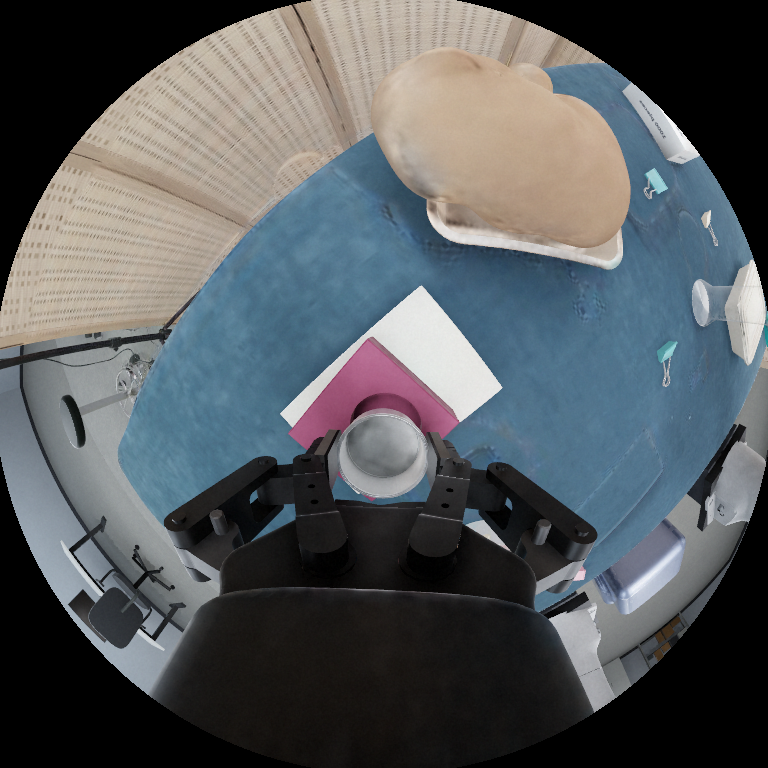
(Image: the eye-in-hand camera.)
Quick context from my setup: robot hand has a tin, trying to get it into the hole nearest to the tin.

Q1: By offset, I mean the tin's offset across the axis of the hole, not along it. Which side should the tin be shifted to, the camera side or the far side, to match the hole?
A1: The camera side, 2.5 mm.

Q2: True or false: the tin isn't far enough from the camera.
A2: False

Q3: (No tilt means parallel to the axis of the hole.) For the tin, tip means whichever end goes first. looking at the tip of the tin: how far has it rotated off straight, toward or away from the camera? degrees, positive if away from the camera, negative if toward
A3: +5°

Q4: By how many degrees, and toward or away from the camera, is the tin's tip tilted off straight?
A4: 5 degrees, away from the camera.

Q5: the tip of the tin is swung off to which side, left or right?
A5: left
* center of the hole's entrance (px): [385, 427]
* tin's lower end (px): [383, 444]
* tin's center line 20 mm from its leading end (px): [382, 457]
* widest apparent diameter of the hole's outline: 72 px
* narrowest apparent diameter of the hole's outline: 66 px
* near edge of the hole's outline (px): [392, 393]
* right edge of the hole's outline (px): [420, 434]
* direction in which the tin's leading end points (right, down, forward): [0.01, -0.14, 0.99]
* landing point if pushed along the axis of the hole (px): [385, 431]
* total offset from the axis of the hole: 2.6 mm
